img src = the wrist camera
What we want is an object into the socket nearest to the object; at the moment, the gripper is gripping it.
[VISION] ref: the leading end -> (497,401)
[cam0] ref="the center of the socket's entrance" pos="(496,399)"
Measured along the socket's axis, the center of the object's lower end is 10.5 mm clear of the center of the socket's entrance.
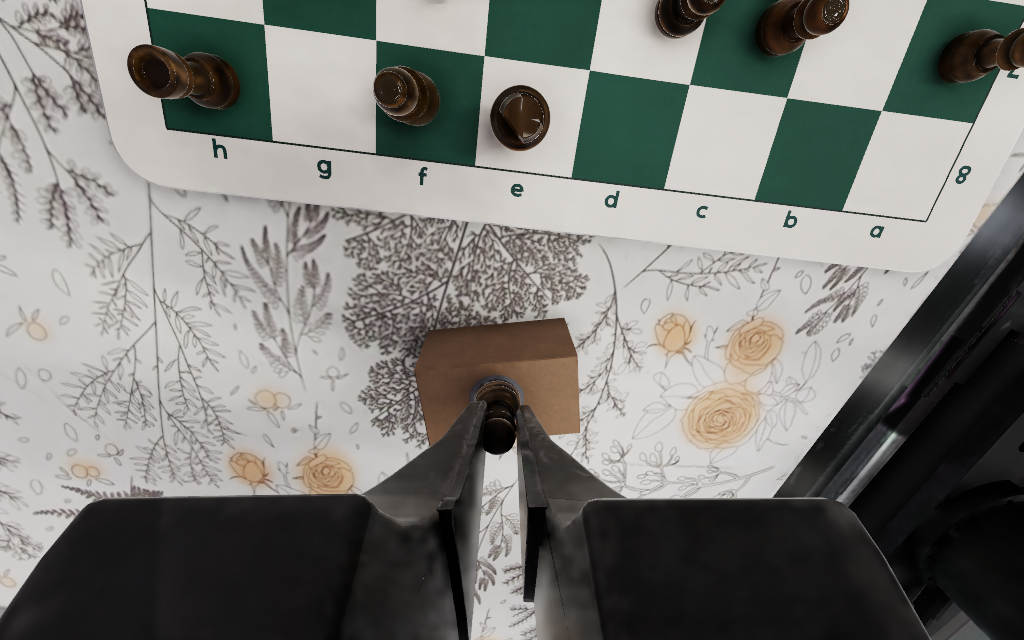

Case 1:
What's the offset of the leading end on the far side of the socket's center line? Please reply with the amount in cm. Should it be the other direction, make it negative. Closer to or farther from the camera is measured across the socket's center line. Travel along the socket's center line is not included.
-0.60
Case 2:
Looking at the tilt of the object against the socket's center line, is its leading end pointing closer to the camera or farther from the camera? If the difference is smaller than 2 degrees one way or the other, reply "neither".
Farther
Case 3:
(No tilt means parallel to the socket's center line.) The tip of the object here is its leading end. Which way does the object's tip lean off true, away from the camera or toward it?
Away
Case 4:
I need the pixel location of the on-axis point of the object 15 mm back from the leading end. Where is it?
(497,422)
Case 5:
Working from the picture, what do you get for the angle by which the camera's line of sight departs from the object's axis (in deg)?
27
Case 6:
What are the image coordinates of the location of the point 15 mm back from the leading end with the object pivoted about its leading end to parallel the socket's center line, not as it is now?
(497,427)
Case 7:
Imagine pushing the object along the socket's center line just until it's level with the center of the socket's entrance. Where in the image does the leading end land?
(497,385)
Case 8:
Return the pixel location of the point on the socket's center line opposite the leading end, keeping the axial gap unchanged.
(496,415)
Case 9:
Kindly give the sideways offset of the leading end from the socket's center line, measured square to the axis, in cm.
0.60
